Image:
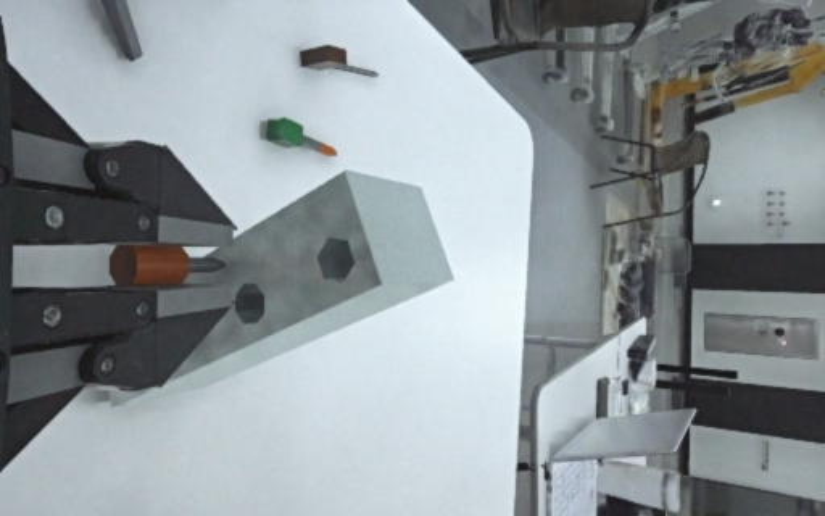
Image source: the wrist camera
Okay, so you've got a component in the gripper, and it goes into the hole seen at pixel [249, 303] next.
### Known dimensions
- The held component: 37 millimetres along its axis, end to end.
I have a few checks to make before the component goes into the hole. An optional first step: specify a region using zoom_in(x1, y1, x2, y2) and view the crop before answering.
zoom_in(60, 140, 310, 390)
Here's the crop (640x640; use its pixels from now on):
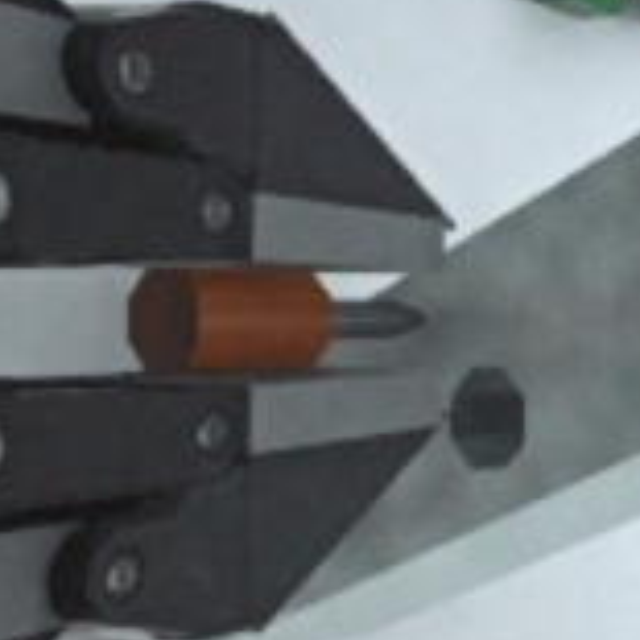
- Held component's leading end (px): (420,318)
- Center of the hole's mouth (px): (486,419)
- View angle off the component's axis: 46°
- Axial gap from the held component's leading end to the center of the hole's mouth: 1 mm
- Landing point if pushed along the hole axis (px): (424,318)

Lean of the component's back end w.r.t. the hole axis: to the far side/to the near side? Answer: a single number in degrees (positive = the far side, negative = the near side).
-3

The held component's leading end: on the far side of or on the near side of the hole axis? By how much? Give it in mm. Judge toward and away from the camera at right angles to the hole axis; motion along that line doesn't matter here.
11 mm to the far side

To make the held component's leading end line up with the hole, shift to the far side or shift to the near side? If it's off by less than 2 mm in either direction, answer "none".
Near side

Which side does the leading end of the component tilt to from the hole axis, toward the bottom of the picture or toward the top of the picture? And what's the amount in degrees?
0°

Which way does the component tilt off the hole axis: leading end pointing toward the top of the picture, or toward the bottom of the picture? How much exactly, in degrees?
0°
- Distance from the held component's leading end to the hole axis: 17 mm
